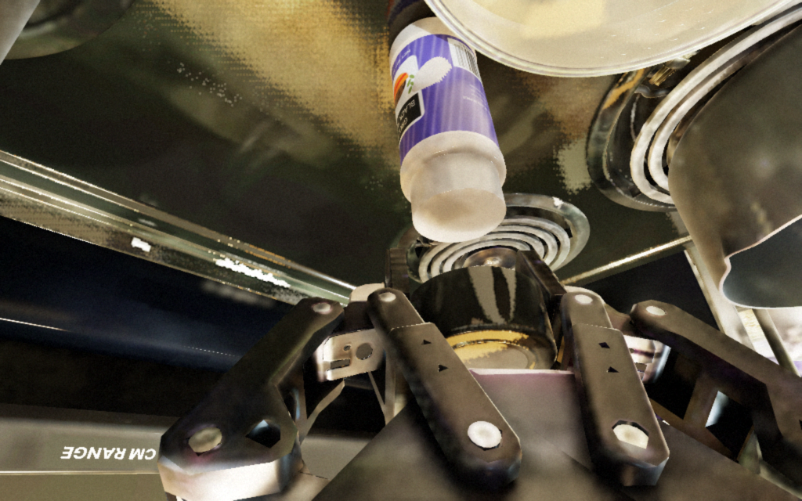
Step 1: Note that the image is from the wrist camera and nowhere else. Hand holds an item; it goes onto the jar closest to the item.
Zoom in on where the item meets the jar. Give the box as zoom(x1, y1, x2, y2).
zoom(150, 60, 570, 480)
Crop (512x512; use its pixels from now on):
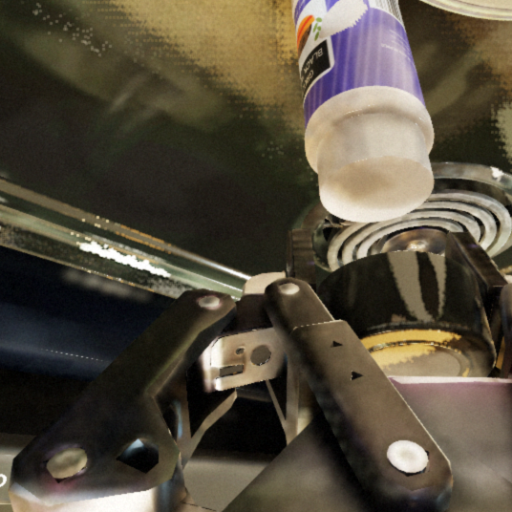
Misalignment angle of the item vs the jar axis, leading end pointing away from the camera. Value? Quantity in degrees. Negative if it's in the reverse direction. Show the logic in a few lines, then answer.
If it were straight, the item would be seen about 68° from end-on
It's seen about 58° from end-on
Its rear end leans 68 - 58 = 10° closer to the camera, so its leading end points farther from the camera
Answer: 10
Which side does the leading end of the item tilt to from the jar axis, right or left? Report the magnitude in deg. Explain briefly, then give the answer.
Leading end at (394, 301)
20 mm back along its center line: (404, 370)
If it were straight, that would be at (407, 375)
The difference has a component of 1.7 px left
At about 4.08 px/mm, that's 1.7 / 4.08 = 0.4 mm
Its rear end leans asin(0.4 / 20) = 1° that way, so its leading end points right
Answer: right, 1°
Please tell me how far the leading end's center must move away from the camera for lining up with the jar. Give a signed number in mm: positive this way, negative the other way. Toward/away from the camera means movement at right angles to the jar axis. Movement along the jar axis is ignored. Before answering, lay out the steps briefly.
Leading end at (394, 301), jar at (376, 193)
Gap along the axis ≈ 44.1 mm
Pushed straight on, it lands at (373, 170)
Its miss has a component of 22.3 px closer to the camera
Scale that way ≈ 1.77 px/mm
Offset = 22.3 / 1.77 = 12.6 mm
Answer: 12.6
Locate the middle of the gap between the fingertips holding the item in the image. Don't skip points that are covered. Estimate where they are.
(374, 256)
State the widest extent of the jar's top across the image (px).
115 px
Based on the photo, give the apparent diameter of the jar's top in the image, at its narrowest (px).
64 px
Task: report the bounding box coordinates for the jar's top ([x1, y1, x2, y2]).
[320, 157, 434, 222]
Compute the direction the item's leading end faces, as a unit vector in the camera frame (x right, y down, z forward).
[-0.01, -0.76, 0.65]
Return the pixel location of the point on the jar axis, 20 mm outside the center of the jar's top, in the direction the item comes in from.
(385, 245)
